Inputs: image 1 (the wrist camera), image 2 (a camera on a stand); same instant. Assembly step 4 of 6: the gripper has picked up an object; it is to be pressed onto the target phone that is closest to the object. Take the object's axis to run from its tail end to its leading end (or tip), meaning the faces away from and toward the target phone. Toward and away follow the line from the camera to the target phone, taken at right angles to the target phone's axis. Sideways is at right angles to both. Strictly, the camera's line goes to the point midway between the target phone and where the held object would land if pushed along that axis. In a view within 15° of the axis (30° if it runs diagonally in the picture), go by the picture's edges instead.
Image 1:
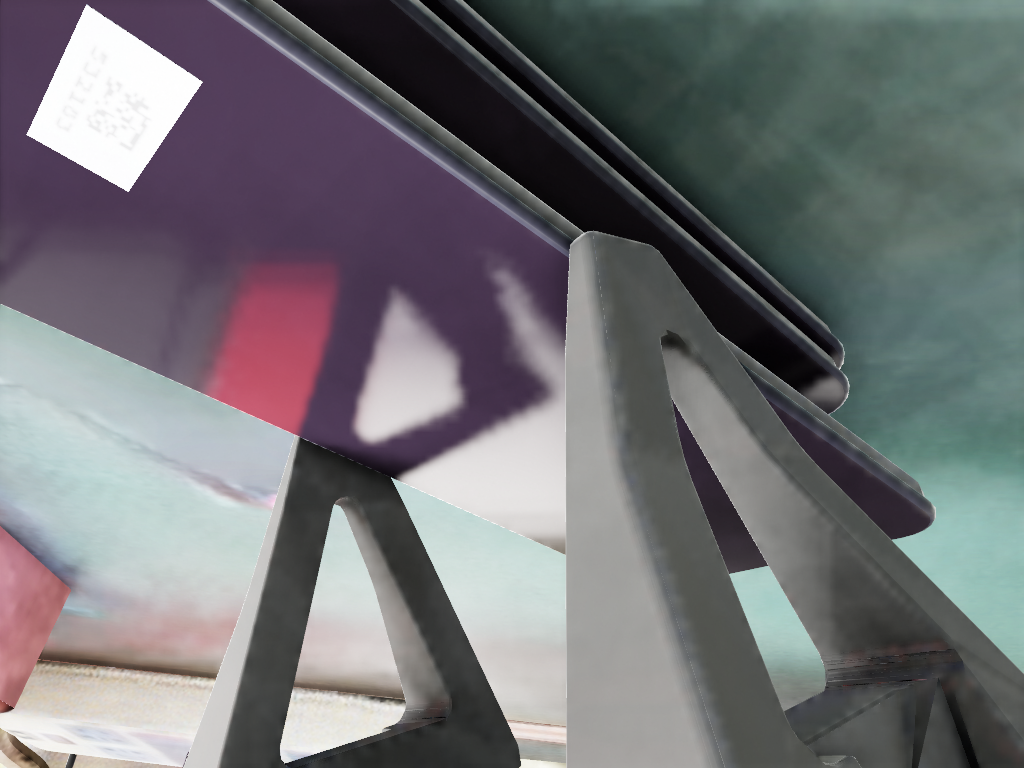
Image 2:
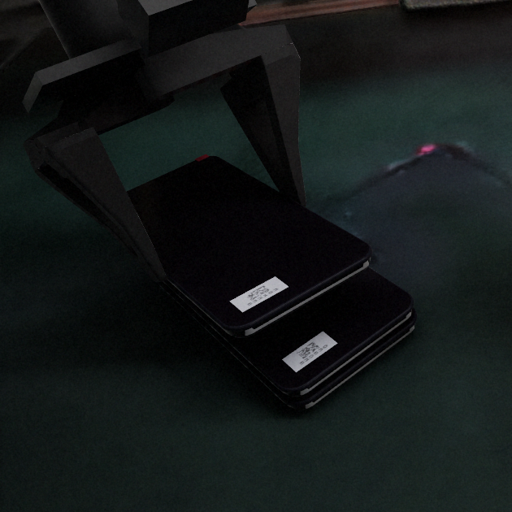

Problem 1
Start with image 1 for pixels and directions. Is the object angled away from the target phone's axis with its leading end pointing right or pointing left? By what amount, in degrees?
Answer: 1 degree left

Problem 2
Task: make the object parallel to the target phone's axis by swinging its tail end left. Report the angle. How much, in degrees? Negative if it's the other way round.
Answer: 1

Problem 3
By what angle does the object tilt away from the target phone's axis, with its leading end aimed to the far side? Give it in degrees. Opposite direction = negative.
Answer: -6

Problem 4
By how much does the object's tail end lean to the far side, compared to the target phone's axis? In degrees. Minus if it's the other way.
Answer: 6

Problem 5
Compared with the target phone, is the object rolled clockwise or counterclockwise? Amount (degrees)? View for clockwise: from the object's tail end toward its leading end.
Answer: 1 degree clockwise
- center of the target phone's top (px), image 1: (441, 276)
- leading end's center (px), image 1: (496, 368)
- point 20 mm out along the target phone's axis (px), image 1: (422, 356)
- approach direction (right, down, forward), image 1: [0.11, -0.78, 0.61]
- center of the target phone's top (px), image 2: (261, 271)
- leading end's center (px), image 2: (224, 240)
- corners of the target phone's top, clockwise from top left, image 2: (127, 247), (241, 181), (422, 300), (288, 398)
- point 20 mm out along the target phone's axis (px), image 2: (248, 241)
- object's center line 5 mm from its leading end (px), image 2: (222, 232)
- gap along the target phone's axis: 20.6 mm
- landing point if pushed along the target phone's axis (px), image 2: (238, 271)
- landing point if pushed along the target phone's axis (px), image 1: (510, 284)
